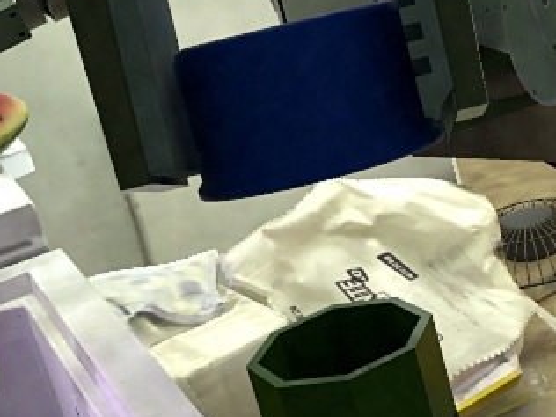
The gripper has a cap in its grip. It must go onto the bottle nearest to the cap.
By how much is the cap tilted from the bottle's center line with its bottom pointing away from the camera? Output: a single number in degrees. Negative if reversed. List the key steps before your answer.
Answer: If it were straight, the cap would be seen about 74° from end-on
It's seen about 84° from end-on
Its rear end leans 84 - 74 = 10° farther from the camera, so its bottom points closer to the camera
=> -10
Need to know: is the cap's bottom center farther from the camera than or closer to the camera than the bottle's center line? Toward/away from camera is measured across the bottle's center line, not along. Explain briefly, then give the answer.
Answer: Bottom at [323, 166], bottle at [339, 339]
Gap along the axis ≈ 24.3 mm
Pushed straight on, it lands at [370, 337]
Its miss has a component of 5.9 px closer to the camera
Scale that way ≈ 3.02 px/mm
Offset = 5.9 / 3.02 = 2.0 mm
=> closer
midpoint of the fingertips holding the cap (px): [313, 143]
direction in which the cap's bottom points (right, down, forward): [0.23, 0.96, 0.14]
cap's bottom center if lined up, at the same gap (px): [292, 170]
